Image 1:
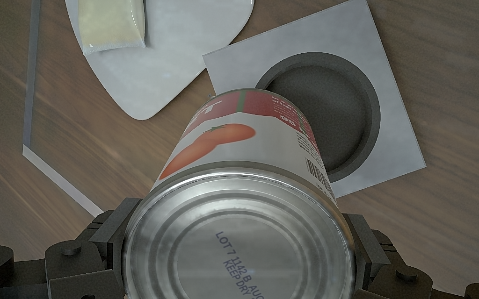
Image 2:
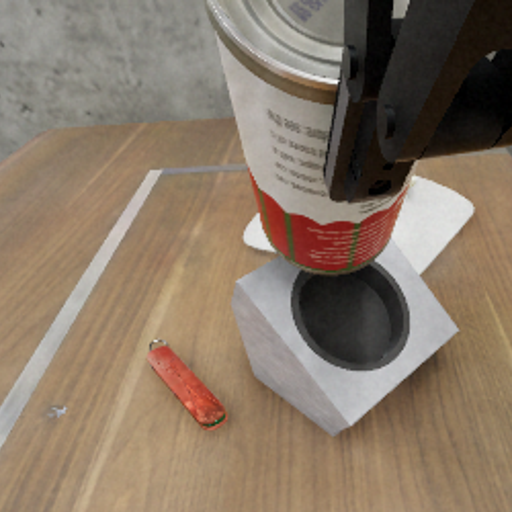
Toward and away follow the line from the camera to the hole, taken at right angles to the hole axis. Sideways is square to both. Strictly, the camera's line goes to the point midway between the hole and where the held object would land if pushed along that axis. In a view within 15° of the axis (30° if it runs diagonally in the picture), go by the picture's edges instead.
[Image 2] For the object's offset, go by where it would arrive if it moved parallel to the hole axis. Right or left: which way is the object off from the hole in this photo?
It's off to the left.
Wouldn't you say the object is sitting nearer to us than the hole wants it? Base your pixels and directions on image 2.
No
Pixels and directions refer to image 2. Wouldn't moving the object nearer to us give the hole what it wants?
Yes
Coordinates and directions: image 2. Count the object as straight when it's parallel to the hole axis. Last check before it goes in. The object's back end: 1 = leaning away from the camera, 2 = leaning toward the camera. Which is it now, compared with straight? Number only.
2
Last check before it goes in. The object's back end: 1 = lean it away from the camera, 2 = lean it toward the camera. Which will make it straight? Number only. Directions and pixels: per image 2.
1
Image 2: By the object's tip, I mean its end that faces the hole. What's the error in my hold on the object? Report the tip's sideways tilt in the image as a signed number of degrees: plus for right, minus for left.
11°
